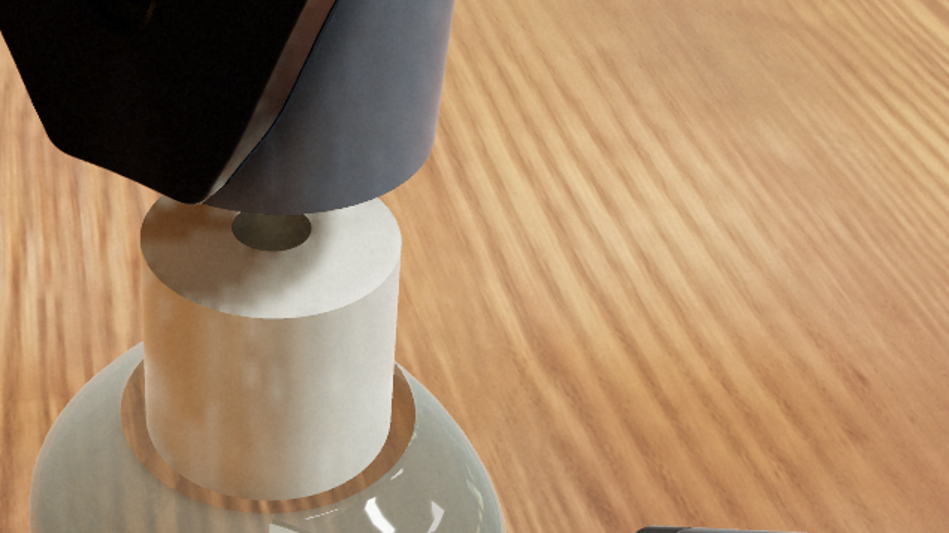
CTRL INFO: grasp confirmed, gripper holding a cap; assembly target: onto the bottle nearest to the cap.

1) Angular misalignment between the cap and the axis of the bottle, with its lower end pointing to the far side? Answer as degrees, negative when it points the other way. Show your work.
If it were straight, the cap would be seen about 58° from end-on
It's seen about 57° from end-on
Its back end leans 58 - 57 = 1° to the near side, so its lower end points to the far side
Answer: 1
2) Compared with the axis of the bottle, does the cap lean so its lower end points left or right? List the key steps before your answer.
Lower end at [266, 110]
10 mm back along its center line: [272, 15]
If it were straight, that would be at [267, 14]
The difference has a component of 5.3 px right
At about 11.23 px/mm, that's 5.3 / 11.23 = 0.5 mm
Its back end leans asin(0.5 / 10) = 3° that way, so its lower end points left
Answer: Left
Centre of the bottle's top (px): [271, 227]
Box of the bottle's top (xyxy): [139, 154, 402, 311]
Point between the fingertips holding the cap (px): [258, 63]
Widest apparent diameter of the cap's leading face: 344 px
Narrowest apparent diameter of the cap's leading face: 189 px
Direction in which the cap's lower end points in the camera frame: [-0.11, 0.72, 0.68]
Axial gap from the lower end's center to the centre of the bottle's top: 13.4 mm
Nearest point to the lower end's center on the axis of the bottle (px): [273, 112]
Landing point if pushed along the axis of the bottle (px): [265, 226]
